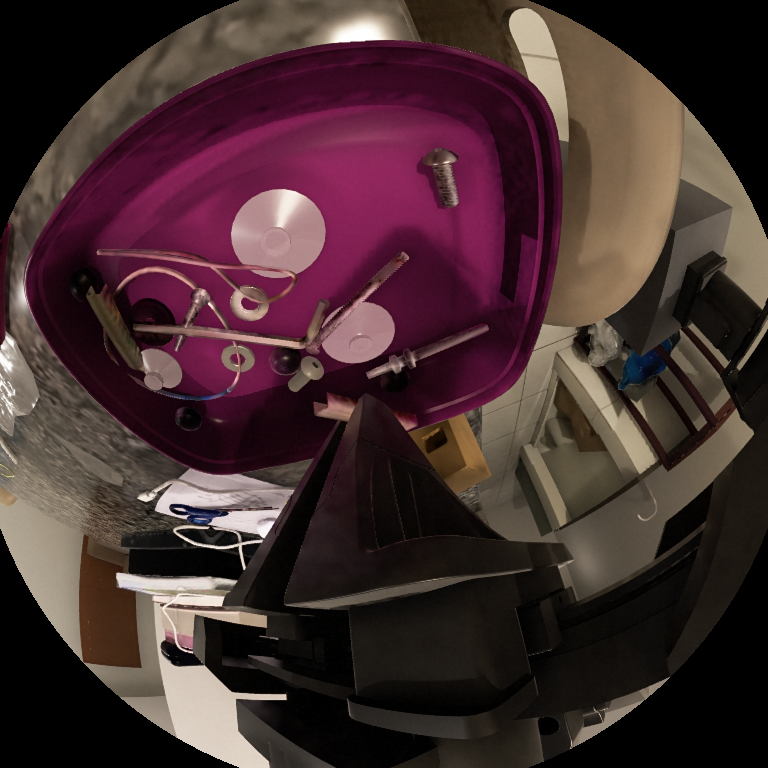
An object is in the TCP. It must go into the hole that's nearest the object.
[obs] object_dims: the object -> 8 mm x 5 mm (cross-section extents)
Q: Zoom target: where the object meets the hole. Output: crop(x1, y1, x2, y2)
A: crop(370, 390, 470, 490)
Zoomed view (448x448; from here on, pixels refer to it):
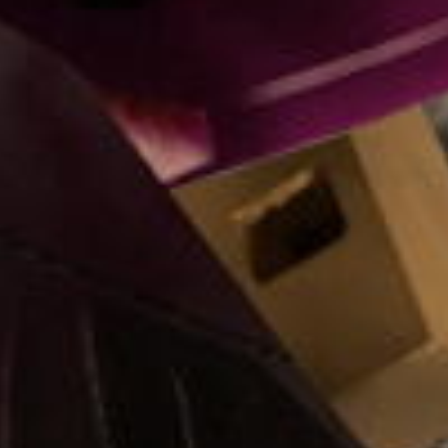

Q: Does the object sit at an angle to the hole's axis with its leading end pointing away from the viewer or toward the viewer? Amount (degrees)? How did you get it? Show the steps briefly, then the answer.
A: Leading end at (178, 150)
10 mm back along its center line: (110, 137)
If it were straight, that would be at (113, 118)
The difference has a component of 4.9 px toward the viewer
At about 7.94 px/mm, that's 4.9 / 7.94 = 0.6 mm
Its back end leans asin(0.6 / 10) = 3° that way, so its leading end points away from the viewer
=> Away, 3 deg

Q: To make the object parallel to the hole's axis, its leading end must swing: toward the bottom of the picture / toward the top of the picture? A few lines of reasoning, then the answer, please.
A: Leading end at (178, 150)
10 mm back along its center line: (110, 137)
If it were straight, that would be at (113, 118)
The difference has a component of 18.1 px toward the bottom of the picture
At about 11.1 px/mm, that's 18.1 / 11.1 = 1.6 mm
Its back end leans asin(1.6 / 10) = 9° that way, so its leading end points toward the top of the picture
=> Down

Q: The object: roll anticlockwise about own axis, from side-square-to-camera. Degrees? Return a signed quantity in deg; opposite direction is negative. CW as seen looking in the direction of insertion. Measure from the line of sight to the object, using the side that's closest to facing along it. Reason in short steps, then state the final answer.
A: Across its leading end, its midline runs from (173, 126) to (184, 175)
Square to the camera, that would run from (184, 125) to (173, 176)
So it's rolled about 30° anticlockwise
=> 30
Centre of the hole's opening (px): (289, 224)
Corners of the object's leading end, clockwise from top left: (142, 141), (205, 111), (217, 160), (152, 189)
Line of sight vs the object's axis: 39 deg
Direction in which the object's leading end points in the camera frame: [0.68, 0.23, 0.70]

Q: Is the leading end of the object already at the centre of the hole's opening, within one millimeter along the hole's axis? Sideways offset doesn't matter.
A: No
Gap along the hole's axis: 21.8 mm
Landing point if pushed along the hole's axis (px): (296, 209)
